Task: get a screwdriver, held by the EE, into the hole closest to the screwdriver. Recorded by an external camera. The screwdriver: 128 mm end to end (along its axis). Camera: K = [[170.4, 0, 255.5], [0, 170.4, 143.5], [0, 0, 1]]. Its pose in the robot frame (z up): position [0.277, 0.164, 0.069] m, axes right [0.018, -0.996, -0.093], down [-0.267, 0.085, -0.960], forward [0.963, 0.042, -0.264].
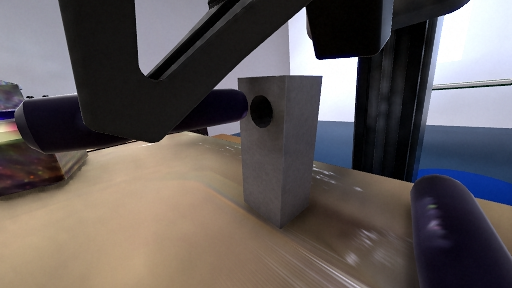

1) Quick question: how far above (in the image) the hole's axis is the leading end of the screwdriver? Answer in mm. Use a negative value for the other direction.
4
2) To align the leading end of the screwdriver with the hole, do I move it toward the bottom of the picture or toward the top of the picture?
Down
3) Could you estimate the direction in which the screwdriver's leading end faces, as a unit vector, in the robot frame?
[0.68, -0.74, 0.01]
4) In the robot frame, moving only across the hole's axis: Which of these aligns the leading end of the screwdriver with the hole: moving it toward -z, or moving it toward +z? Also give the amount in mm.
4 mm -z
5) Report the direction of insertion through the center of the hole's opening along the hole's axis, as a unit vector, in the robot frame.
[0.68, -0.73, 0.00]
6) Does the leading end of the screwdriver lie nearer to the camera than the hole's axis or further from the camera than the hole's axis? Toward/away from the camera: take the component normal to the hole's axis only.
Nearer
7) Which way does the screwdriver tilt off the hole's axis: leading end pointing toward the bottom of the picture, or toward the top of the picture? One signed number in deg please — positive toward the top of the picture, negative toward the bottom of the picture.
1
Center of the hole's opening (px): (260, 112)
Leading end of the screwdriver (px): (241, 104)
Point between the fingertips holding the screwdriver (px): (120, 130)
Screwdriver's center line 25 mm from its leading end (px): (179, 113)
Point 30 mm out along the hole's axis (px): (199, 122)
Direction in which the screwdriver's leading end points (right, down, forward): [0.74, -0.25, 0.62]
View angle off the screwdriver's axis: 54 degrees
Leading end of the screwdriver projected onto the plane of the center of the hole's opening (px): (261, 102)
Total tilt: 1 degree
